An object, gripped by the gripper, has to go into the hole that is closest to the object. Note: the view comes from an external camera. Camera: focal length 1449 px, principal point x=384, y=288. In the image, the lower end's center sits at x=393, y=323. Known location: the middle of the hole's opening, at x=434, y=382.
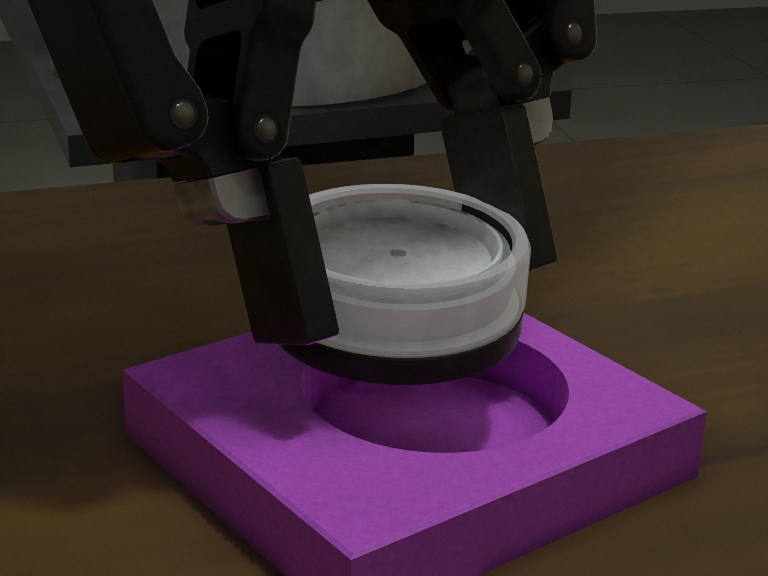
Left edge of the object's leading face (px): x=267, y=316
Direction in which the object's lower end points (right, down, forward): [-0.04, 0.90, 0.44]

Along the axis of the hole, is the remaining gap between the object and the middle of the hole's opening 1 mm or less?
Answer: No
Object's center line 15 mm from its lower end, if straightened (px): x=395, y=264
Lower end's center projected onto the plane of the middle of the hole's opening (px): x=392, y=368

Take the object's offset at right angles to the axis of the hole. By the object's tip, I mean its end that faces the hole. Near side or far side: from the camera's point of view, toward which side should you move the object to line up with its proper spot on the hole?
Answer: Near side

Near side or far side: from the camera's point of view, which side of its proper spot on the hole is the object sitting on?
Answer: Far side

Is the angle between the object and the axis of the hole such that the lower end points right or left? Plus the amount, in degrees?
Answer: 1 deg left

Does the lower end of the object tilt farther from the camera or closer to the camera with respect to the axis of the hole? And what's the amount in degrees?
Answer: 1 deg farther

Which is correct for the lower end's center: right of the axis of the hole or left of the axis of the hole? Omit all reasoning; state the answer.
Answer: Left

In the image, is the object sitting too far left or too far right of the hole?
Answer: Left
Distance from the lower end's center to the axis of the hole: 11.6 mm
